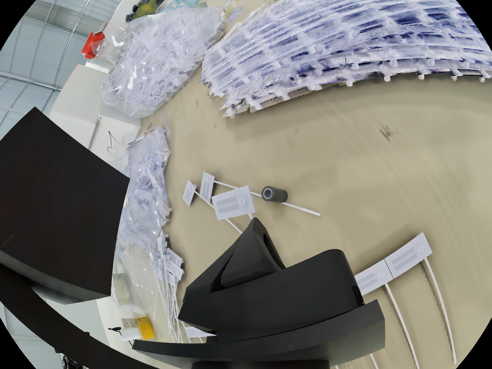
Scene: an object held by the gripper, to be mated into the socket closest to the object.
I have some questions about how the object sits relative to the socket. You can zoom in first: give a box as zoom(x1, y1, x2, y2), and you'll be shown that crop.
zoom(200, 150, 300, 250)
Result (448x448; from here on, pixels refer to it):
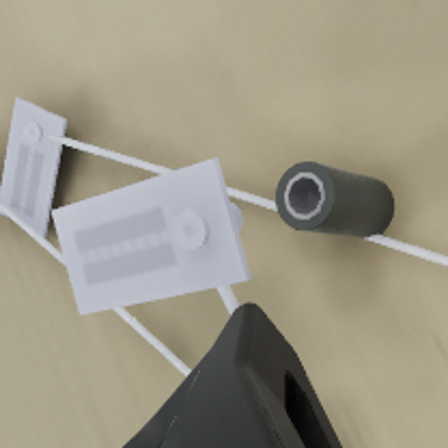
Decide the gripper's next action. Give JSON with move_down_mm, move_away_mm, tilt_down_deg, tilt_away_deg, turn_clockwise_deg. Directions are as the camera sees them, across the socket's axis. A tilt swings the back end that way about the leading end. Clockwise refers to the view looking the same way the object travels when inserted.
{"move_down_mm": -6.5, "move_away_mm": 4.1, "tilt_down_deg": -13, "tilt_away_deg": 5, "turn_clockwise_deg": 0}
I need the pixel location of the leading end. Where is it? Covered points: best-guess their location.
[228, 218]
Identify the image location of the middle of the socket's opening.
[304, 195]
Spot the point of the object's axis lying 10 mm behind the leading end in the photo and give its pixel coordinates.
[195, 228]
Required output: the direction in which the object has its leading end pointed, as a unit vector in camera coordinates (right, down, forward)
[0.56, -0.10, 0.82]
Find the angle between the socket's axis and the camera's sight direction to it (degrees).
32
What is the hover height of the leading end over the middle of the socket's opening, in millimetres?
30
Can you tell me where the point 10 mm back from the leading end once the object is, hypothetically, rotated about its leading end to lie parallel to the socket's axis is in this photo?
[192, 213]
